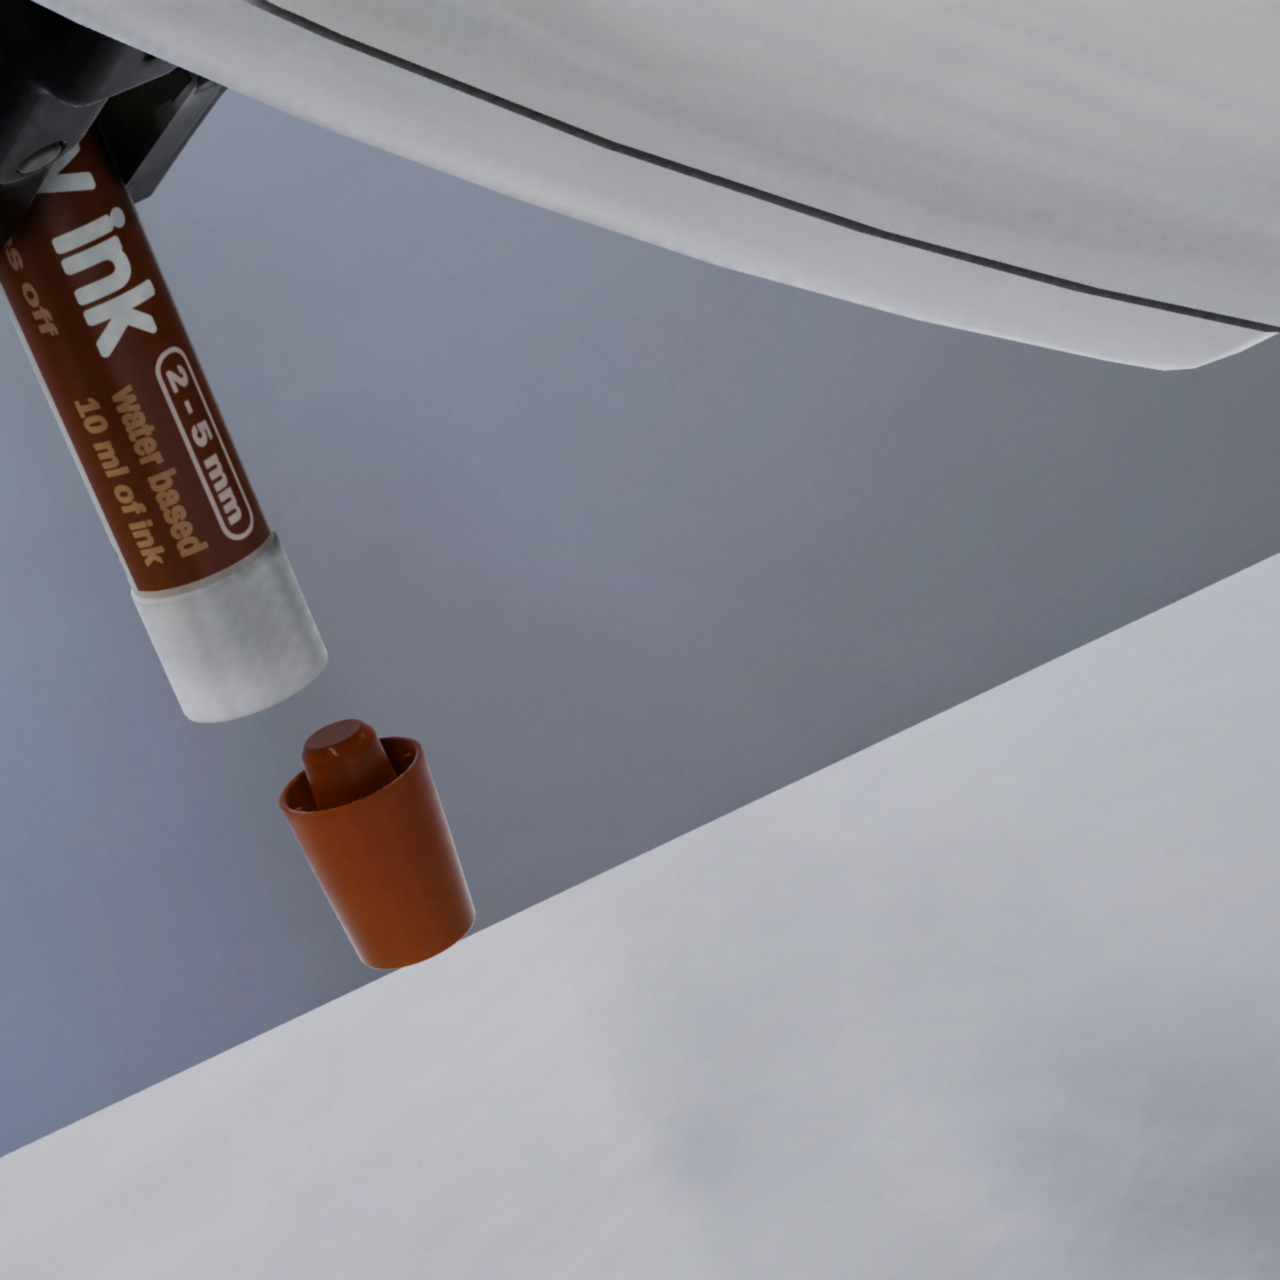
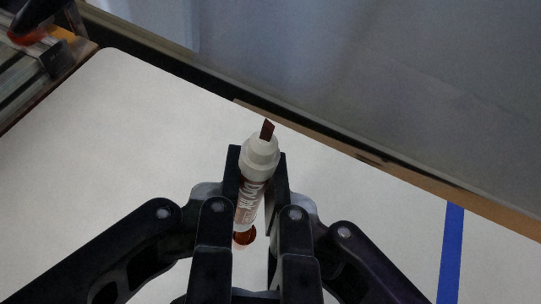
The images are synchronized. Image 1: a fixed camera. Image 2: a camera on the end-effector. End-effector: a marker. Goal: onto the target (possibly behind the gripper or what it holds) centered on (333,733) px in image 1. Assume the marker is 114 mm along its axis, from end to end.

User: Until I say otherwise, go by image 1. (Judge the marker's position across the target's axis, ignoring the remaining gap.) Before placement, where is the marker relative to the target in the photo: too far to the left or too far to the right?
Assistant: It's too far to the left.
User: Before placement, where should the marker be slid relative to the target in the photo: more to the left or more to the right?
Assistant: It should be slid more to the right.
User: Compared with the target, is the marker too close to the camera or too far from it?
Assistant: Too far
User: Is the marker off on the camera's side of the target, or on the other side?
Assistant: the other side
